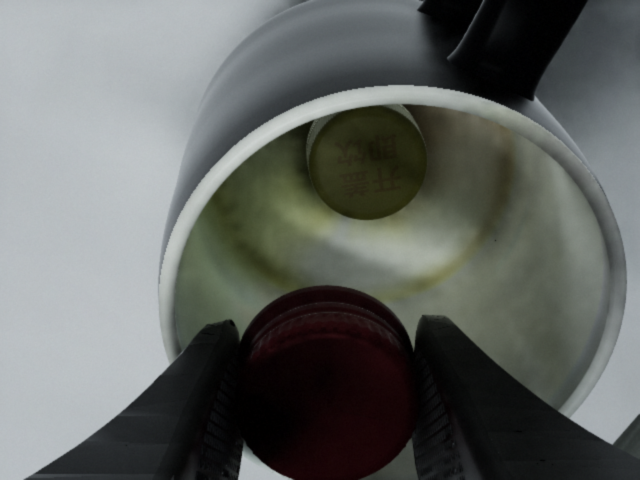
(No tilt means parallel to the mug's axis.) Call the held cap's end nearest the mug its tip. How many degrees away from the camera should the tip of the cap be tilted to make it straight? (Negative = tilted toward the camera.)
-5°
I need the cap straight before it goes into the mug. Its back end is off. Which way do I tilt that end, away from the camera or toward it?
Away from the camera.
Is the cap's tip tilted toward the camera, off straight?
No.
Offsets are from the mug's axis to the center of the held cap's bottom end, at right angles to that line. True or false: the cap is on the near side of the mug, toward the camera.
False
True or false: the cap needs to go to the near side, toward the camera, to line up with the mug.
True
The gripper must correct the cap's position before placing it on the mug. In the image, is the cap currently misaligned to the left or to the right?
To the left
